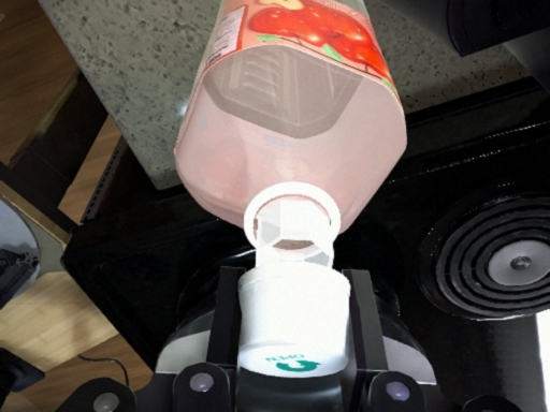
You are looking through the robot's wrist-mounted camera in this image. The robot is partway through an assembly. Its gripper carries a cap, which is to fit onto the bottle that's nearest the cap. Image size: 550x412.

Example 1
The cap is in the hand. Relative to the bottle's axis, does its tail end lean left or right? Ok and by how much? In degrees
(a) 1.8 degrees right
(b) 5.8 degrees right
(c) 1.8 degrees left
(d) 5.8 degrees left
c

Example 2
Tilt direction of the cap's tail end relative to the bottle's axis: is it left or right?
left

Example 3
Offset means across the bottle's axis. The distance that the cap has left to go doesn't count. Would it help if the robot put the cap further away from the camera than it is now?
Yes

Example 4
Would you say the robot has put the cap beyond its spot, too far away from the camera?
No

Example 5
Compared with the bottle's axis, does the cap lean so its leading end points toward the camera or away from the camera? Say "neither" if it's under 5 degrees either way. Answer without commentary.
toward

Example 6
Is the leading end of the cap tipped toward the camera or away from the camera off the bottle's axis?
toward
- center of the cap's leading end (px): (294, 286)
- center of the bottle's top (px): (293, 265)
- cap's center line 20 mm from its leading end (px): (293, 357)
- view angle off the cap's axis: 65.1 degrees
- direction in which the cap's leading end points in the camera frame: [0.03, -0.83, 0.55]
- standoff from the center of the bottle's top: 13.9 mm
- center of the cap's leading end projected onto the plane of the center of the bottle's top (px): (293, 252)
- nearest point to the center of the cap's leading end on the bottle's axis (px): (294, 299)
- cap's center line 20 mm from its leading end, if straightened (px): (295, 344)
